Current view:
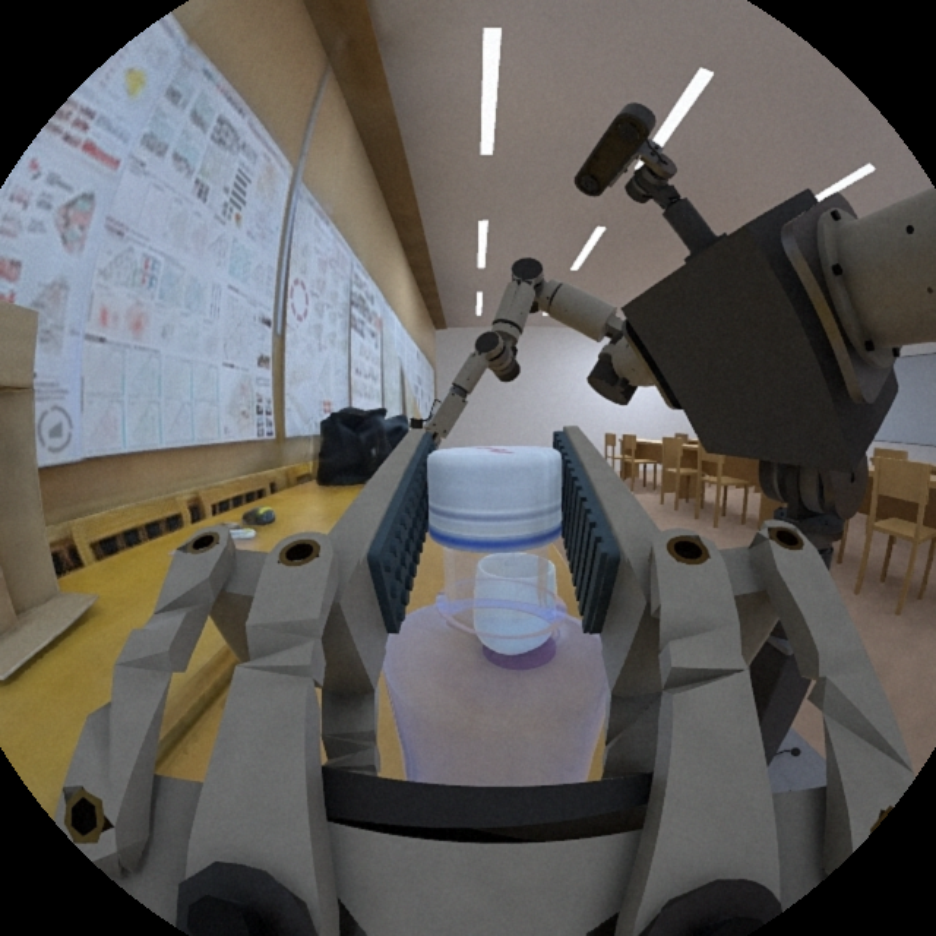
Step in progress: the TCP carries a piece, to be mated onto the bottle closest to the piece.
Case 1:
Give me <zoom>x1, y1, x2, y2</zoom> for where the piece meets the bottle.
<zoom>380, 400, 590, 610</zoom>
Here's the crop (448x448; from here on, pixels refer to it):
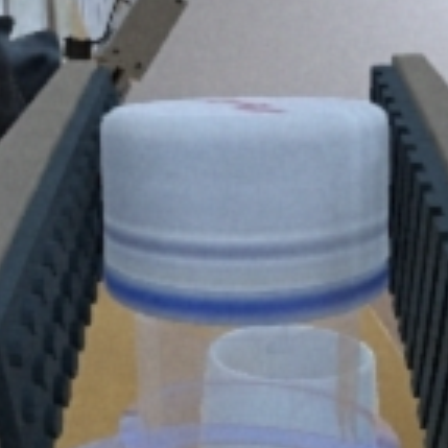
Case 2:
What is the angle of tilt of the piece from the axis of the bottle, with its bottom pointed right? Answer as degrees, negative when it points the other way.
0
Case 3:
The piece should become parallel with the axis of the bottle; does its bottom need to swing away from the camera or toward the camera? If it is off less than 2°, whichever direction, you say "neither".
neither
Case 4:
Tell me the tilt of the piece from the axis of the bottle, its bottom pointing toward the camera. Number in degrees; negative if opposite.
0
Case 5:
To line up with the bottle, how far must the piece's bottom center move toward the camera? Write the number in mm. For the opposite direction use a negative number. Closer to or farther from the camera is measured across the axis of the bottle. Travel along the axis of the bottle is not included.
-1.6
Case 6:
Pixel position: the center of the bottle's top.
(246, 303)
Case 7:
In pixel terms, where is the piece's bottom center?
(247, 280)
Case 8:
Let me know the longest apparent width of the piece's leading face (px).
284 px
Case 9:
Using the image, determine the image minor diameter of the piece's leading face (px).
82 px
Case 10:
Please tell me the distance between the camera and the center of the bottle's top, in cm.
9.9 cm
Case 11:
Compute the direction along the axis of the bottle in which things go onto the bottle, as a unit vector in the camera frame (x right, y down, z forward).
[0.03, 0.99, 0.11]
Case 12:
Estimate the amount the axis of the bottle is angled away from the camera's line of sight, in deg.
72°
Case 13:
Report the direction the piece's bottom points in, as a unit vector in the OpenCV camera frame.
[0.03, 0.99, 0.12]
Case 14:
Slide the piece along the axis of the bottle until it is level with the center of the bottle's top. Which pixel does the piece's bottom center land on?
(247, 307)
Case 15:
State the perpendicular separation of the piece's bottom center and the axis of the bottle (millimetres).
1.6 mm
